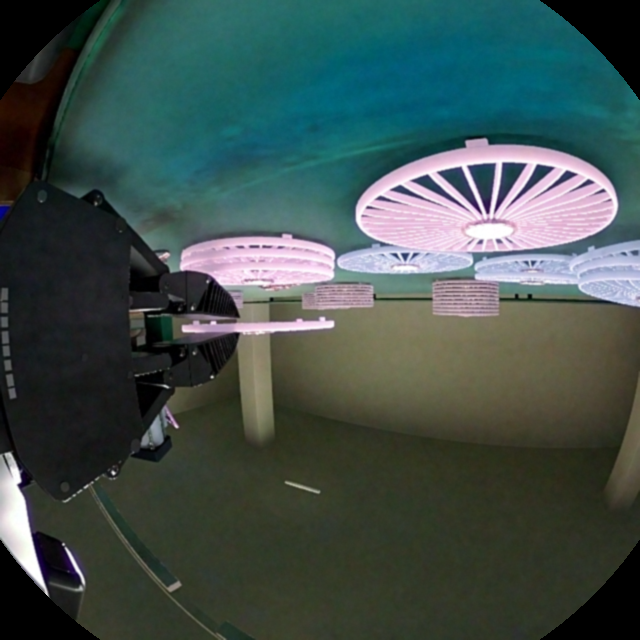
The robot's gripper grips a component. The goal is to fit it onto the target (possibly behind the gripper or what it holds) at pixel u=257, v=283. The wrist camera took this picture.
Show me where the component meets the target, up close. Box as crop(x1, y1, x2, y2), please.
crop(140, 210, 320, 390)
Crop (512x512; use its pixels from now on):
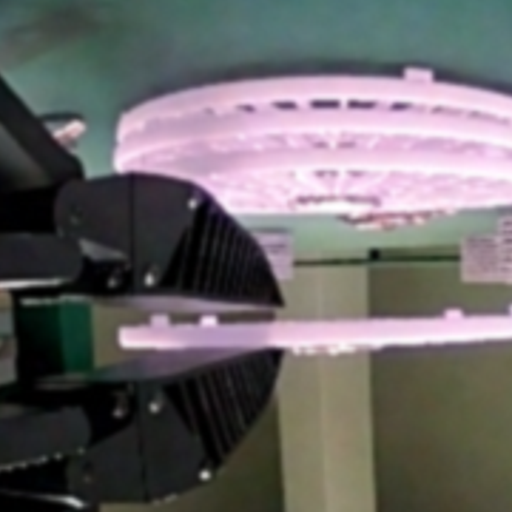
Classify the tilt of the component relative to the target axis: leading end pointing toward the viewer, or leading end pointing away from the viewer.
away
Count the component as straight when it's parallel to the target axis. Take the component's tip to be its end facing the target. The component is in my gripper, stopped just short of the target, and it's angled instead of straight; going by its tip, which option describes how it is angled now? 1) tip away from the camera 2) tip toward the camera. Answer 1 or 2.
1
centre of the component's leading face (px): (335, 312)
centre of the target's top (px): (334, 208)
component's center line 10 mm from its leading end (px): (336, 342)
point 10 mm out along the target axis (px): (334, 238)
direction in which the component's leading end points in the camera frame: [-0.03, -1.00, 0.00]
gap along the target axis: 34.0 mm
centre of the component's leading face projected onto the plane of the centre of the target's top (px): (334, 208)
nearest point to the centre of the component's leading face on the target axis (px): (335, 312)
